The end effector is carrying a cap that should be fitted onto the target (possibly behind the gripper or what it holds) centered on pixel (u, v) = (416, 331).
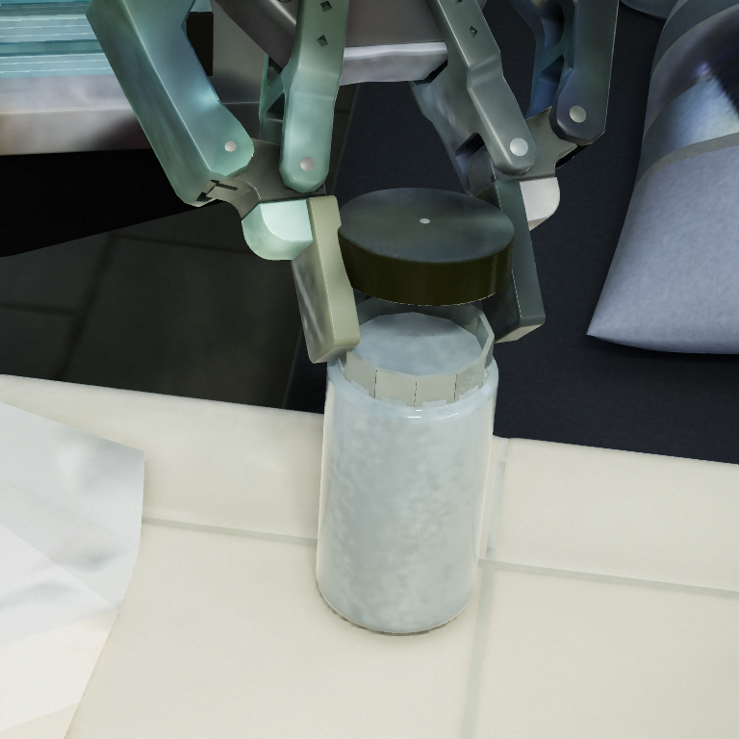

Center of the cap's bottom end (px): (421, 267)
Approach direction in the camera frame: [-0.06, 0.79, 0.61]
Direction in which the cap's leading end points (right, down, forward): [-0.05, 0.89, 0.46]
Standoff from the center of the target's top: 1.15 cm
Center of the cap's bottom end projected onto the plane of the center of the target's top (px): (418, 305)
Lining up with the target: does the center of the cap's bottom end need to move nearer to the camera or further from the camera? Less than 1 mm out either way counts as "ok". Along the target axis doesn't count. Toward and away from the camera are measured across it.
Nearer
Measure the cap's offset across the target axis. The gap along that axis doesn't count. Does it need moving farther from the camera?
No.
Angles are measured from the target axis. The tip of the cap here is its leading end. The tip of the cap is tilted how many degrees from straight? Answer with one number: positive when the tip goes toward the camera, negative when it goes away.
+10°
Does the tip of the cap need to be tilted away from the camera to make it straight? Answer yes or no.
yes
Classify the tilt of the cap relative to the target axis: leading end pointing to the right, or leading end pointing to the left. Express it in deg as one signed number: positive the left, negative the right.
-1
